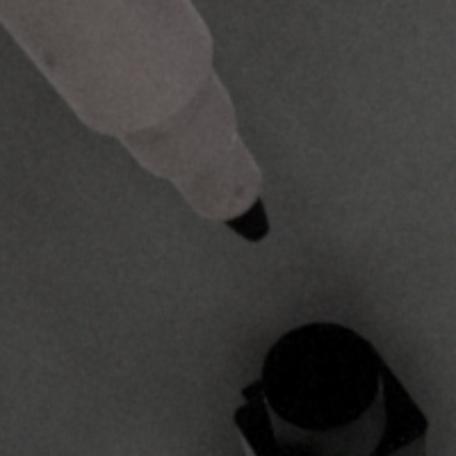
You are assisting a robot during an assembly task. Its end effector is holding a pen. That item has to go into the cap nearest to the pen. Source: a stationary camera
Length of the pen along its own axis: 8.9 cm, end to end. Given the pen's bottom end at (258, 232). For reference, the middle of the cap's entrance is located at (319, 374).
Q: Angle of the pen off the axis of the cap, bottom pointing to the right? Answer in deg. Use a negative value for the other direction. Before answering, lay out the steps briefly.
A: Bottom at (258, 232)
20 mm back along its center line: (129, 54)
If it were straight, that would be at (216, 66)
The difference has a component of 84.5 px to the left
At about 17.67 px/mm, that's 84.5 / 17.67 = 4.8 mm
Its tail end leans asin(4.8 / 20) = 14° that way, so its bottom points to the right
=> 14
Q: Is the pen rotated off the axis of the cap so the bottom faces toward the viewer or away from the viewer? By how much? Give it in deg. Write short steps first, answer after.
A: Bottom at (258, 232)
20 mm back along its center line: (129, 54)
If it were straight, that would be at (216, 66)
The difference has a component of 42.1 px away from the viewer
At about 14.31 px/mm, that's 42.1 / 14.31 = 2.9 mm
Its tail end leans asin(2.9 / 20) = 8° that way, so its bottom points toward the viewer
=> 8° toward
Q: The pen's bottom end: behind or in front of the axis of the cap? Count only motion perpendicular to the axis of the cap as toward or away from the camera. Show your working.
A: Bottom at (258, 232), cap at (319, 374)
Gap along the axis ≈ 18.0 mm
Pushed straight in, it lands at (284, 336)
Its miss has a component of 44.7 px away from the viewer
Scale that way ≈ 11.59 px/mm
Offset = 44.7 / 11.59 = 3.9 mm
=> behind
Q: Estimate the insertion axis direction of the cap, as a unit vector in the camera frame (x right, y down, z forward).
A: [0.26, 0.41, 0.87]
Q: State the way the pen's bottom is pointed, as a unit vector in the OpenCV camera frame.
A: [0.49, 0.47, 0.73]
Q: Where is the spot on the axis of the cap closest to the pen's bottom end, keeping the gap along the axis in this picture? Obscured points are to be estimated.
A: (299, 274)
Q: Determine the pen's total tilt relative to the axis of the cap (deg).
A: 16
